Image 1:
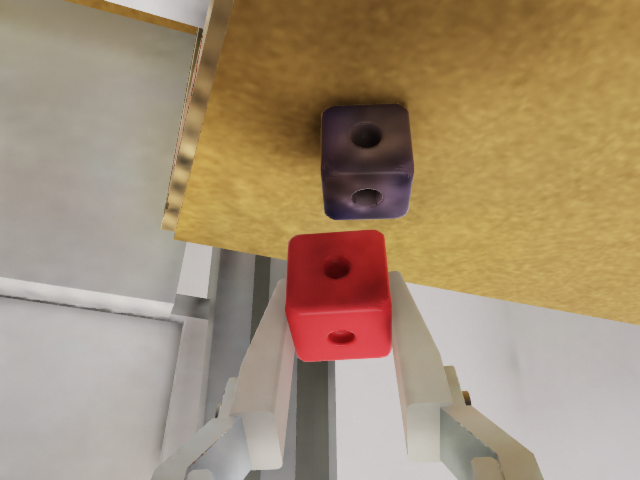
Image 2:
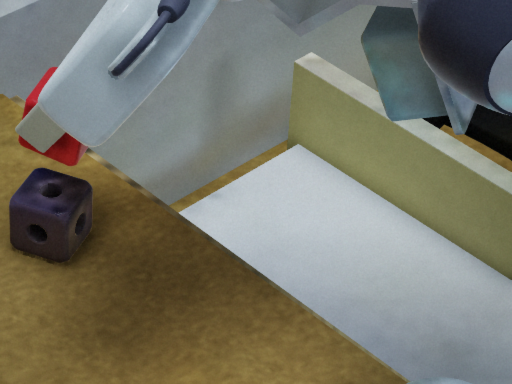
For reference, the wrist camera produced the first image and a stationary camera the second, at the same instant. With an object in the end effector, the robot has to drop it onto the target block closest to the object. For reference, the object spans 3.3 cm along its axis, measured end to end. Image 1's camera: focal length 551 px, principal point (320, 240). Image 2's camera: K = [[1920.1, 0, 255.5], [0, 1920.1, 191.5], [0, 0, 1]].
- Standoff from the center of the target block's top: 24.9 mm
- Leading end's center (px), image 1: (338, 258)
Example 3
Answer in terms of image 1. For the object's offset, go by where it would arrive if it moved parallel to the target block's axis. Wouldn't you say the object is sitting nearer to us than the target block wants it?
No
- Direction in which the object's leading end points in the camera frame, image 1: [0.00, -0.76, 0.65]
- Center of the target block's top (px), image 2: (51, 189)
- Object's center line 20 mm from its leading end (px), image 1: (340, 304)
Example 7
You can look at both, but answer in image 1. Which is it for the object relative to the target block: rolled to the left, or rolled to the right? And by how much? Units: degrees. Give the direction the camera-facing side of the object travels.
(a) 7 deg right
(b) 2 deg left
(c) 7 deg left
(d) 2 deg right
b
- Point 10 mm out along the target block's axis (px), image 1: (368, 220)
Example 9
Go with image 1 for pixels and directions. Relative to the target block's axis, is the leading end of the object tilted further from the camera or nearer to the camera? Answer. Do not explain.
Further
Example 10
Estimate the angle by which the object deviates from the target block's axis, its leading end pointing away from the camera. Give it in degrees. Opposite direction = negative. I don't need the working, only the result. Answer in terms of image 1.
10
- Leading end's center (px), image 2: (57, 139)
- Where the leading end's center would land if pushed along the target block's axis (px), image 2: (57, 176)
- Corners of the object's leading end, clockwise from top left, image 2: (42, 109), (98, 133), (73, 170), (16, 145)
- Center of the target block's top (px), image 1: (367, 198)
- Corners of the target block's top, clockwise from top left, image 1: (322, 174), (413, 171), (406, 220), (326, 222)
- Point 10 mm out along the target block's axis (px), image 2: (50, 175)
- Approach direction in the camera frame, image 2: [-0.06, 0.77, 0.63]
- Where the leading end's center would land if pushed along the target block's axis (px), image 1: (337, 202)
